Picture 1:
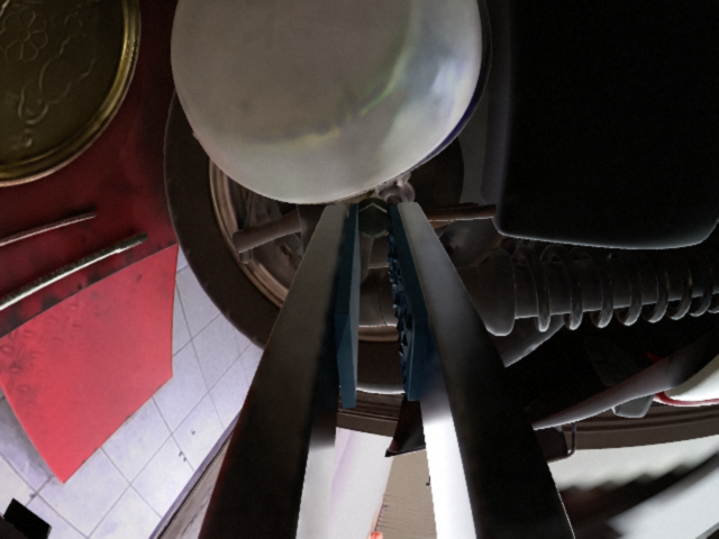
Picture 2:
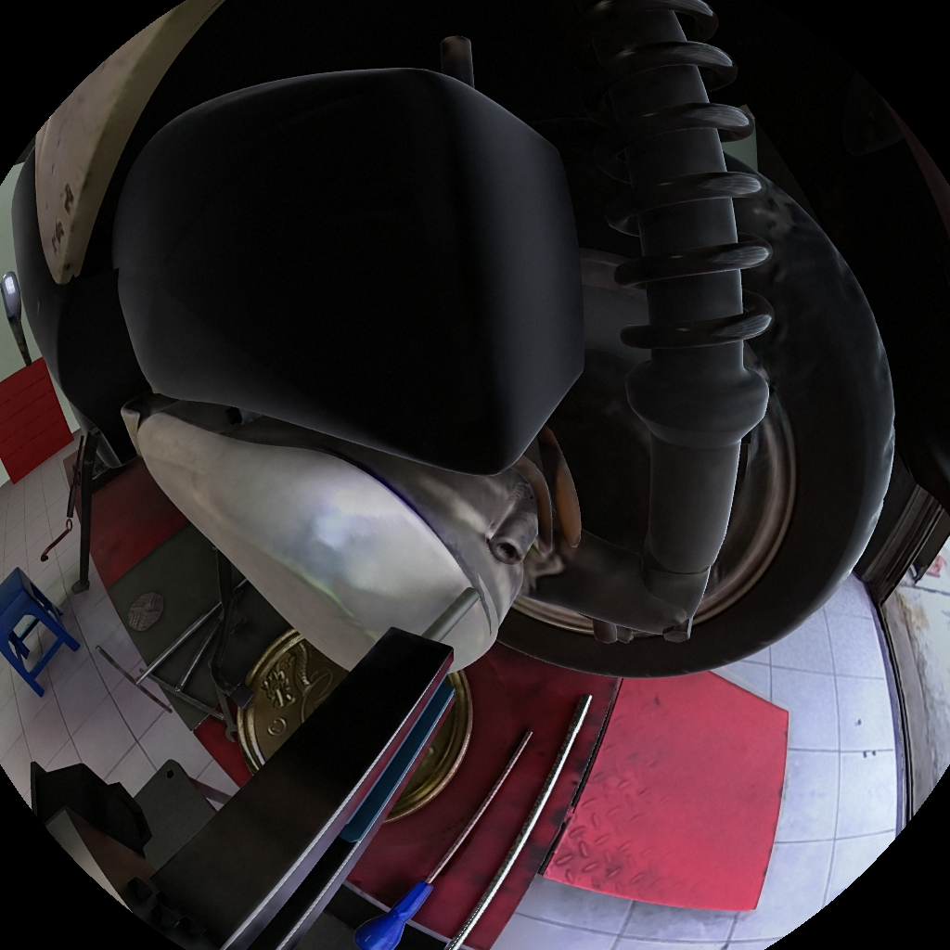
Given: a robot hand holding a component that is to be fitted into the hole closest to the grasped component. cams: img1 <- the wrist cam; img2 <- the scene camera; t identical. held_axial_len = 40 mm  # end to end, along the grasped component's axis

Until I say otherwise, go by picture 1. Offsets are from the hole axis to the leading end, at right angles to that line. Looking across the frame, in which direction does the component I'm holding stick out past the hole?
To the left.
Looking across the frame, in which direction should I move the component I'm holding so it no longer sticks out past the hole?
To the right.
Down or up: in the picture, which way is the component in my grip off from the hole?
up
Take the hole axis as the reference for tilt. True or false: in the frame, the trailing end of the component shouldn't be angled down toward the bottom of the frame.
False
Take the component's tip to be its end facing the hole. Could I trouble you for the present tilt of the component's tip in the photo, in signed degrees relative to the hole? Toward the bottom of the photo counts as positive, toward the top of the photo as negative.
+2°
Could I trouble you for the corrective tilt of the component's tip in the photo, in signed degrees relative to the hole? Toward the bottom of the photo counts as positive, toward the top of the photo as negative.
-2°
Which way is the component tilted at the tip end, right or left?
Left
